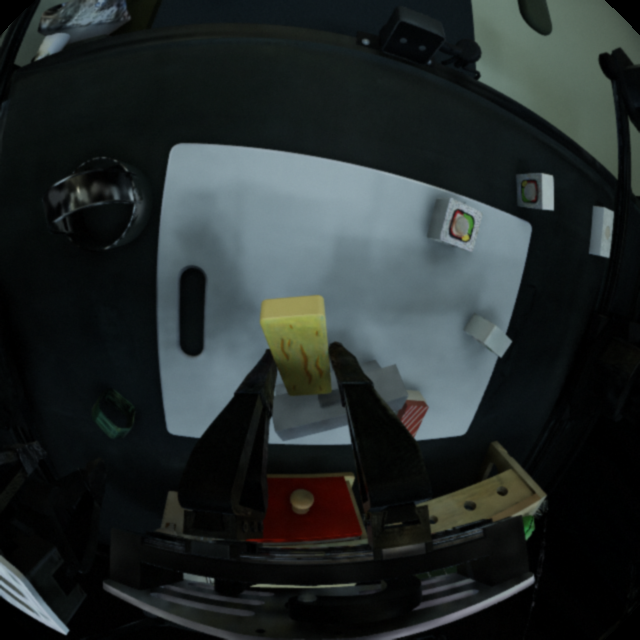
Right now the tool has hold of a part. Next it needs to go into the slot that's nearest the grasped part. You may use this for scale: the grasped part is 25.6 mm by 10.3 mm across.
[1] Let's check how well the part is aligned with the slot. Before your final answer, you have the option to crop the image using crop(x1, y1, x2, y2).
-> crop(220, 260, 420, 460)
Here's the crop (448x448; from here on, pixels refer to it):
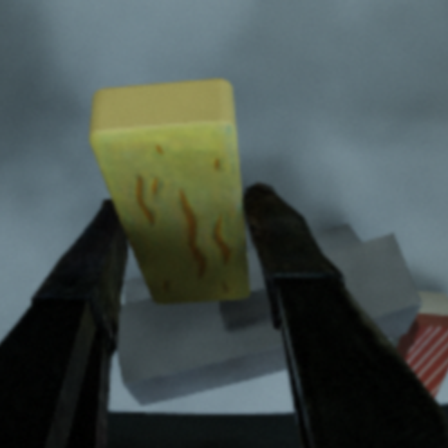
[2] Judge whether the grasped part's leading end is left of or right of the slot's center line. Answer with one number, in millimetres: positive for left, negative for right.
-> 16.4
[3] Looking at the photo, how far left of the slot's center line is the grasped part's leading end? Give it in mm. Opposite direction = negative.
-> 16.4
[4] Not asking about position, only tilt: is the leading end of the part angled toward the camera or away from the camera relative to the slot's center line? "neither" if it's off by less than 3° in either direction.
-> neither
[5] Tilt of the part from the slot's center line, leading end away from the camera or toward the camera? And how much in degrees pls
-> 1° toward
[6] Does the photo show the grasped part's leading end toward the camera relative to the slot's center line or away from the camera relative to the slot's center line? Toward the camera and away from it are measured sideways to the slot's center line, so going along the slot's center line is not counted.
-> toward
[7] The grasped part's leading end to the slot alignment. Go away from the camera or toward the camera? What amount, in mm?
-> 4.1 mm away
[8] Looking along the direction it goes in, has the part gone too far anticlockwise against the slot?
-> No
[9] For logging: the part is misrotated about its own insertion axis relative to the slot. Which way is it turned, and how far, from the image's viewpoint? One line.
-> clockwise 11 degrees
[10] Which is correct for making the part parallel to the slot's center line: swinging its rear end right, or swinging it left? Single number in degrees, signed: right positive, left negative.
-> 0
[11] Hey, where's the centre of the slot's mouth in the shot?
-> (262, 305)
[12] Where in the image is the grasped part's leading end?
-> (201, 285)
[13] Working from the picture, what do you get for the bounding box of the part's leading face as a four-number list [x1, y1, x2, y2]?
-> [155, 264, 249, 305]
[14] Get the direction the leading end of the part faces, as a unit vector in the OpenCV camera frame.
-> [0.07, 0.60, 0.80]
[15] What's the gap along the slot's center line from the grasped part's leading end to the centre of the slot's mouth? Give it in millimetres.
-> 32.1 mm
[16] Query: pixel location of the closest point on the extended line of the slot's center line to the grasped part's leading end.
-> (259, 262)
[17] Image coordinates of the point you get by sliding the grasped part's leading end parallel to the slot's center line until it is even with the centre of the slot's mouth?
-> (212, 325)
